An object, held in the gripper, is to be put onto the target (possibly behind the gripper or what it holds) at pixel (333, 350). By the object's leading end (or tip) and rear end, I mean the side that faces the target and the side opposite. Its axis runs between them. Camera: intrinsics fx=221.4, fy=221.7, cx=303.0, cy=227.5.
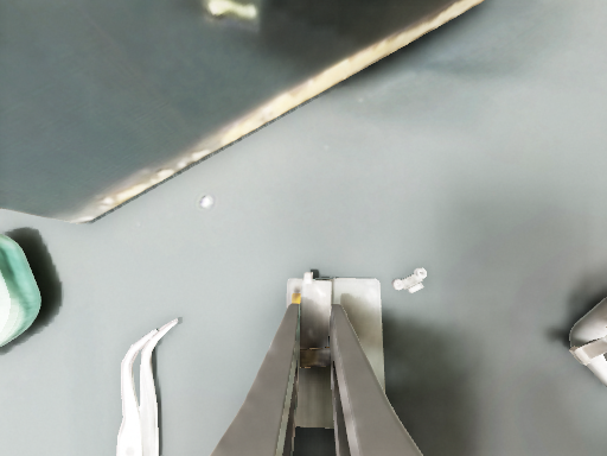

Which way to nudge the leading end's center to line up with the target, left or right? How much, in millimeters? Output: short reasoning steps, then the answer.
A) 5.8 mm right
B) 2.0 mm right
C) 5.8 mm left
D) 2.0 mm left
Leading end at (314,320), target at (333,350)
Gap along the axis ≈ 2.0 mm
Pushed straight on, it lands at (315,318)
Its miss has a component of 16.1 px left
Scale that way ≈ 2.77 px/mm
Offset = 16.1 / 2.77 = 5.8 mm
So: A

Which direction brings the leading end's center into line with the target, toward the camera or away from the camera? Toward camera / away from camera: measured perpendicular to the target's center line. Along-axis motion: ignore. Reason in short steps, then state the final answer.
Leading end at (314,320), target at (333,350)
Gap along the axis ≈ 2.0 mm
Pushed straight on, it lands at (315,318)
Its miss has a component of 32.5 px toward the camera
Scale that way ≈ 2.95 px/mm
Offset = 32.5 / 2.95 = 11.0 mm
So: Away

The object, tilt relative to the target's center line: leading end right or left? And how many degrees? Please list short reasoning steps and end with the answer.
Leading end at (314,320)
10 mm back along its center line: (315,328)
If it were straight, that would be at (314,328)
The difference has a component of 0.8 px right
At about 3.19 px/mm, that's 0.8 / 3.19 = 0.3 mm
Its rear end leans asin(0.3 / 10) = 2° that way, so its leading end points left
So: Left, 2°
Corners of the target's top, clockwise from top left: (286,277), (380,278), (387,432), (284,426)
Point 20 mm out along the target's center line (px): (339,378)
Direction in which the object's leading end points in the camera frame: [0.04, 0.16, 0.99]
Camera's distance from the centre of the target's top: 9.1 cm
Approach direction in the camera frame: [0.06, 0.16, 0.99]
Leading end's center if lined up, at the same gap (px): (334,352)
